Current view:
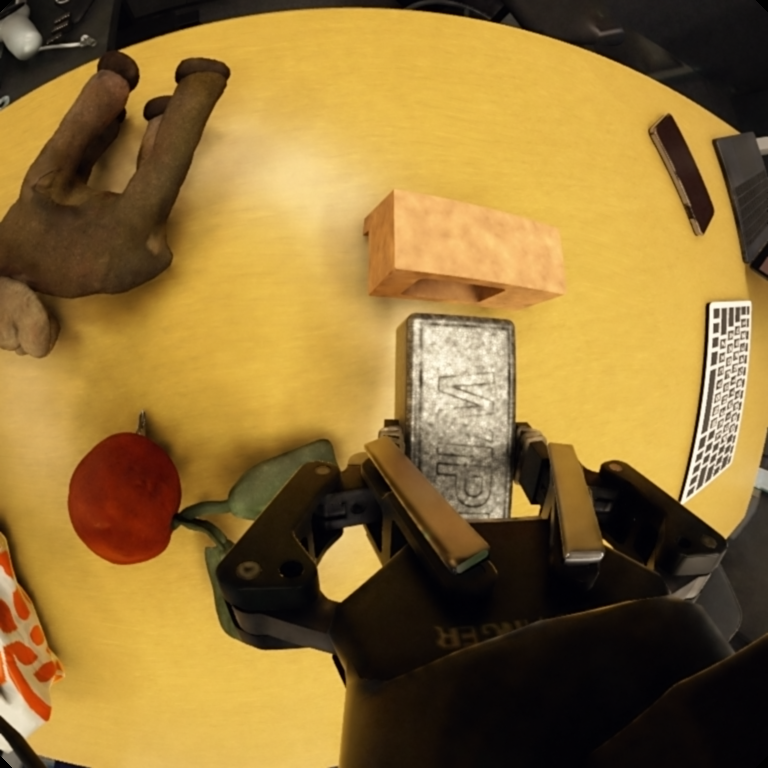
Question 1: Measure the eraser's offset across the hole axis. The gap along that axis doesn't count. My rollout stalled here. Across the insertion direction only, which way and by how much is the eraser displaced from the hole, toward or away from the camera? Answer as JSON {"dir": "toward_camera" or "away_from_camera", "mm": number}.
{"dir": "toward_camera", "mm": 32.7}
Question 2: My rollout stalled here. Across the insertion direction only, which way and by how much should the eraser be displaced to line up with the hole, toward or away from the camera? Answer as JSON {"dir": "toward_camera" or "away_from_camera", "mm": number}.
{"dir": "away_from_camera", "mm": 32.7}
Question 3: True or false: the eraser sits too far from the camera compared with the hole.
False
